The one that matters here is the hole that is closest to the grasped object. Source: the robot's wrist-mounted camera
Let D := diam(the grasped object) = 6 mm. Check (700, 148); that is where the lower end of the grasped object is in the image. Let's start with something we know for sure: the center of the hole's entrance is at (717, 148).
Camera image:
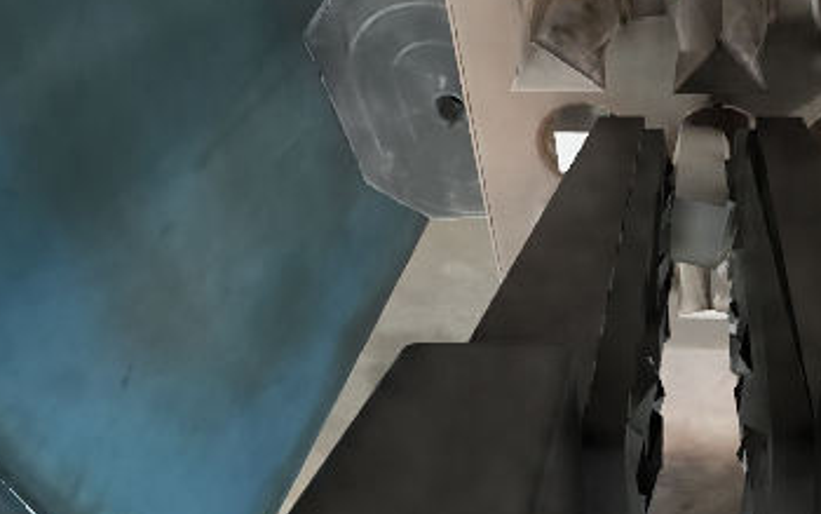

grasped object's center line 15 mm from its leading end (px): (700, 189)
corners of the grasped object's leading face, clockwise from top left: (682, 120), (729, 131), (718, 175), (671, 165)
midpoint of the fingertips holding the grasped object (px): (699, 195)
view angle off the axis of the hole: 34 degrees
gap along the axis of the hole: 0.0036 m
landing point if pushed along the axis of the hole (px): (701, 132)
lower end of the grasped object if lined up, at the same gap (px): (716, 163)
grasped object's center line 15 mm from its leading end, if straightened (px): (697, 226)
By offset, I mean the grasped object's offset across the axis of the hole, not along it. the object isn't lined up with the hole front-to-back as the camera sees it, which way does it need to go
back, away from the camera
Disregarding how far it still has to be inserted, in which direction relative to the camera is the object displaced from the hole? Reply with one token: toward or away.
toward
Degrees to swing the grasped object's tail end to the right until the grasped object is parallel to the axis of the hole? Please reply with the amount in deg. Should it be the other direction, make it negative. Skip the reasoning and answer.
-1
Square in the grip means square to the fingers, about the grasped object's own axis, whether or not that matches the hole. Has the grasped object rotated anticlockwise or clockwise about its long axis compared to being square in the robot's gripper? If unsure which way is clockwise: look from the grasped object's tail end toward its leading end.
clockwise
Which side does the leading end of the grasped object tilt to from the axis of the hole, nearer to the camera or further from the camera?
further
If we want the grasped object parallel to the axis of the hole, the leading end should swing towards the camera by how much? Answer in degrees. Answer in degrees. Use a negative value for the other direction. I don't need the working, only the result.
+17
